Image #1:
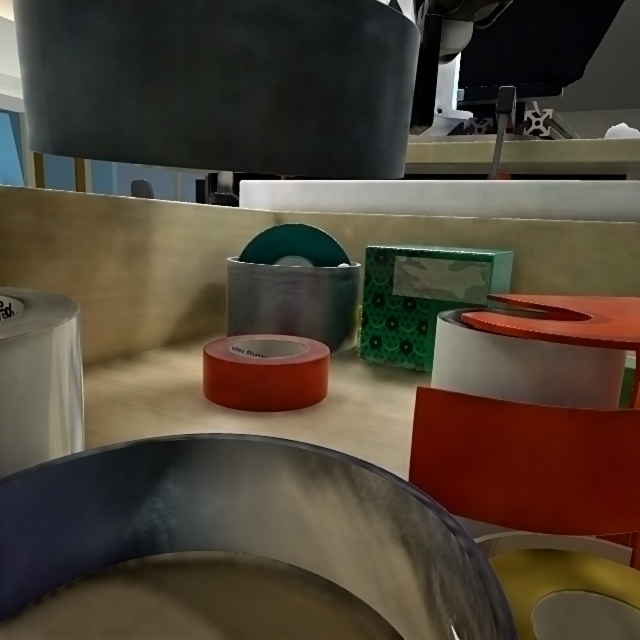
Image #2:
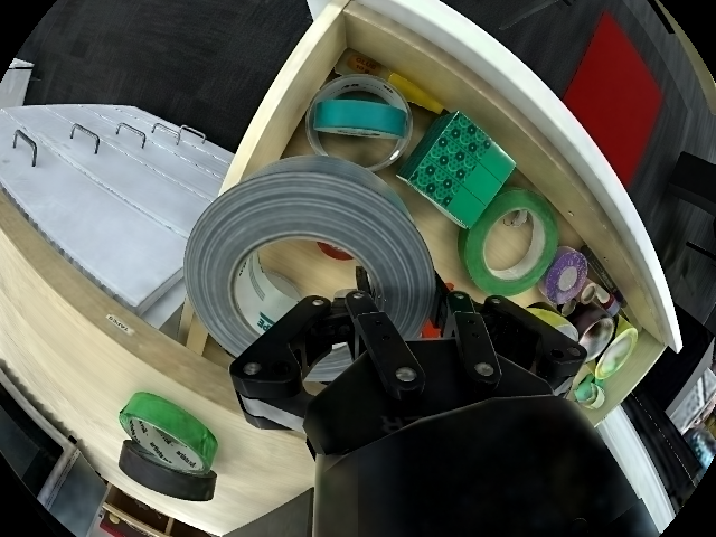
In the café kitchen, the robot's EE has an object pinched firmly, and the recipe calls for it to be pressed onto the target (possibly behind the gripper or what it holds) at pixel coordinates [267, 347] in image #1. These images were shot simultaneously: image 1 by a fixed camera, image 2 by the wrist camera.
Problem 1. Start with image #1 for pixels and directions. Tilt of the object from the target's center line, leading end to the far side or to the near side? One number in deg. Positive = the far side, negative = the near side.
8
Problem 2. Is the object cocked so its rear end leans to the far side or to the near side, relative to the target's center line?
Near side
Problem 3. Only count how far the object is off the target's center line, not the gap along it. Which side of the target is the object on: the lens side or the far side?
the far side
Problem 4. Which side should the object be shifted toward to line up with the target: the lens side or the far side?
the lens side
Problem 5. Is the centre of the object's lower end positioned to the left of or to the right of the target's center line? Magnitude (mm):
Left, 16.7 mm
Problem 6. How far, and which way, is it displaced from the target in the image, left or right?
16.7 mm left
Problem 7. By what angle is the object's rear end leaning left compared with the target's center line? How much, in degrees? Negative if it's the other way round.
-1
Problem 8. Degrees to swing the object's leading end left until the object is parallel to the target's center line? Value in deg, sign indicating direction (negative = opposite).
-1
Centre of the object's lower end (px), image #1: (229, 163)
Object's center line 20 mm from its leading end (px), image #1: (230, 109)
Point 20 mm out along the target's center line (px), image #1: (268, 300)
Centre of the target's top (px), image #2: (343, 234)
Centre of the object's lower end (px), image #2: (313, 259)
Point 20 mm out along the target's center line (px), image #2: (342, 241)
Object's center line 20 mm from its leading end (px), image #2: (309, 275)
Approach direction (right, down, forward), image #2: [0.00, -0.41, 0.91]
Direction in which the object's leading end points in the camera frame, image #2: [-0.03, -0.52, 0.85]
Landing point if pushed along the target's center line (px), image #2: (325, 228)
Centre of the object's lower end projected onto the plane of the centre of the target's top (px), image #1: (228, 343)
